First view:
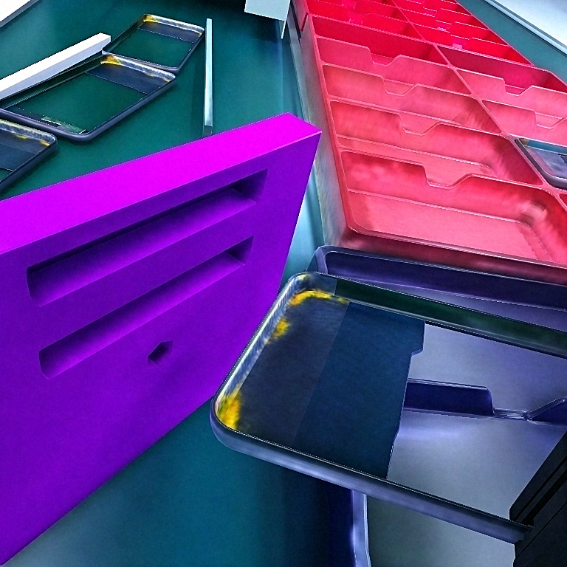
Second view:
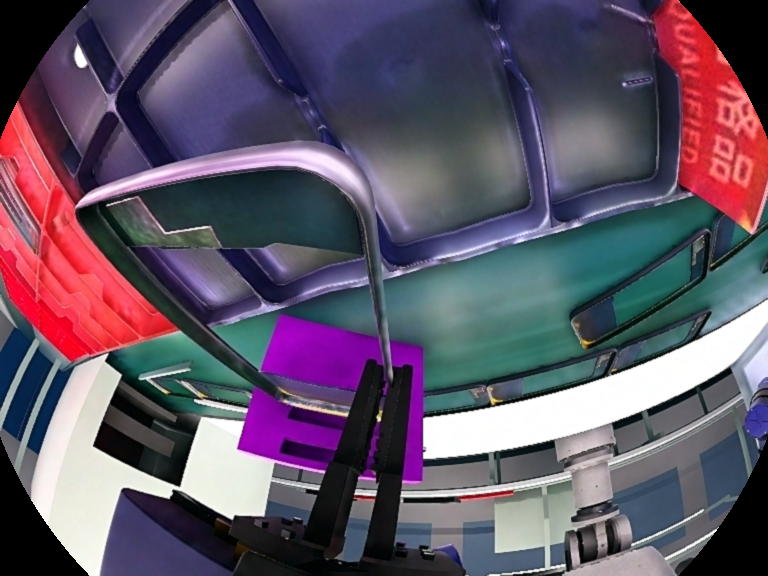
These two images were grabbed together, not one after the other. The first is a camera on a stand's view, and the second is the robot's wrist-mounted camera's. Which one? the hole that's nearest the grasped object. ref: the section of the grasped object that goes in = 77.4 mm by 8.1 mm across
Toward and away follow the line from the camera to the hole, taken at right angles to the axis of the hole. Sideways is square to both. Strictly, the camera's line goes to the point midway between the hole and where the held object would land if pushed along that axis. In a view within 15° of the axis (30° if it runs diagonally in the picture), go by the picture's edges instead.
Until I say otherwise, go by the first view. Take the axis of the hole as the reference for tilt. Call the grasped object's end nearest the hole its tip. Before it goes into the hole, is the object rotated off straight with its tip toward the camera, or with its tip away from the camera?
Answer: It's rotated with its tip toward the camera.
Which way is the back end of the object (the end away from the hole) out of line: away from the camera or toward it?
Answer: Away from the camera
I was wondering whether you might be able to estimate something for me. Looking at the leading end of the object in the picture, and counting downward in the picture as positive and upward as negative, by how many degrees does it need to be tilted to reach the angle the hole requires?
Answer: -21°
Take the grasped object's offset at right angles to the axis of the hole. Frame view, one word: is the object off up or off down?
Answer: up
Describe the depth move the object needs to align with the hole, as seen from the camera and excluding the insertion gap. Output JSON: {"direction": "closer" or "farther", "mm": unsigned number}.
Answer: {"direction": "closer", "mm": 4.0}
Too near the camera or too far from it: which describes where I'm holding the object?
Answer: Too far from it.
